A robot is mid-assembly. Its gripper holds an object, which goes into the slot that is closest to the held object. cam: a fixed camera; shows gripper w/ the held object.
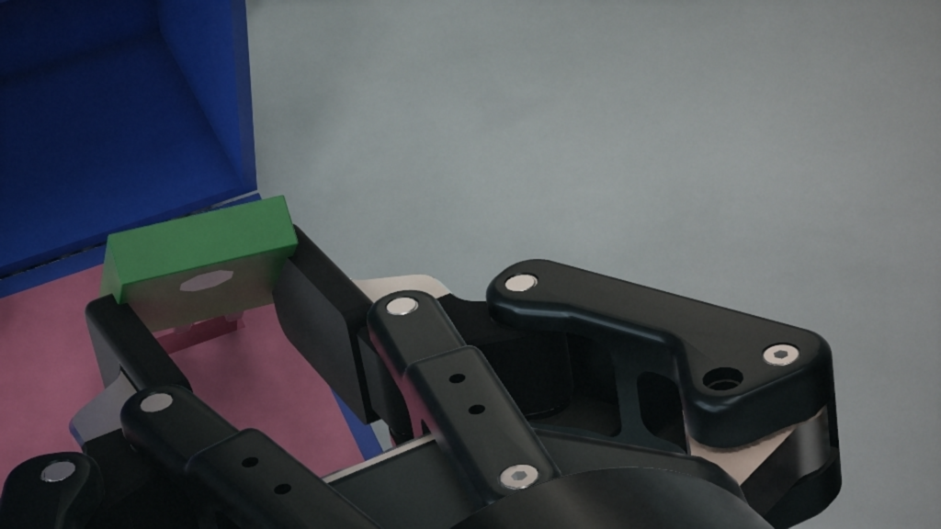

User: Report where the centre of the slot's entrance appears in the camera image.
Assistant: (179, 340)
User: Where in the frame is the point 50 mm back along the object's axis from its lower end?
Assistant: (201, 246)
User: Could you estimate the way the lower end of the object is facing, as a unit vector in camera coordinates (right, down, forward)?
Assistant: [-0.20, 0.31, 0.93]
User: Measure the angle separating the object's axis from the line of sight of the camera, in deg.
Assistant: 17 degrees
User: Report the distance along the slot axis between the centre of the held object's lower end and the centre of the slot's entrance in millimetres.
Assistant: 0.5 mm
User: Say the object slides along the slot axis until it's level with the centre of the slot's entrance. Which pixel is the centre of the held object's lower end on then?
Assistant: (178, 332)
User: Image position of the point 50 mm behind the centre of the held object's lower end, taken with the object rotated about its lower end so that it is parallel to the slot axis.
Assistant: (176, 191)
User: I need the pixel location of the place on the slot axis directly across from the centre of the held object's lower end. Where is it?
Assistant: (179, 338)
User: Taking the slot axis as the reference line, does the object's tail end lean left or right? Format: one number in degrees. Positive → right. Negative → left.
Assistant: 5
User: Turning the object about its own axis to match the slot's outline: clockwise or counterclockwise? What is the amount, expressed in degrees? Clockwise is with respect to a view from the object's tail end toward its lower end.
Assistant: Counterclockwise, 6 degrees
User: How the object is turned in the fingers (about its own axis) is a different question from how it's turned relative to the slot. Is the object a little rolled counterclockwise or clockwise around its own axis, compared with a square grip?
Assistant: Clockwise
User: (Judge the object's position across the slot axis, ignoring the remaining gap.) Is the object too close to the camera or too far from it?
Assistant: Too far
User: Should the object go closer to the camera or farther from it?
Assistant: Closer
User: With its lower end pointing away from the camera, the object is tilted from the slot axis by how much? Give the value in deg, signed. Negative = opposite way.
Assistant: 12
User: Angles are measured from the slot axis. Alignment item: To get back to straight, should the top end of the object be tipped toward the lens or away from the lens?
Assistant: The top end should be tipped 12° away from the lens.
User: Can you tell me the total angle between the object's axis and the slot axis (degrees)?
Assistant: 12 degrees
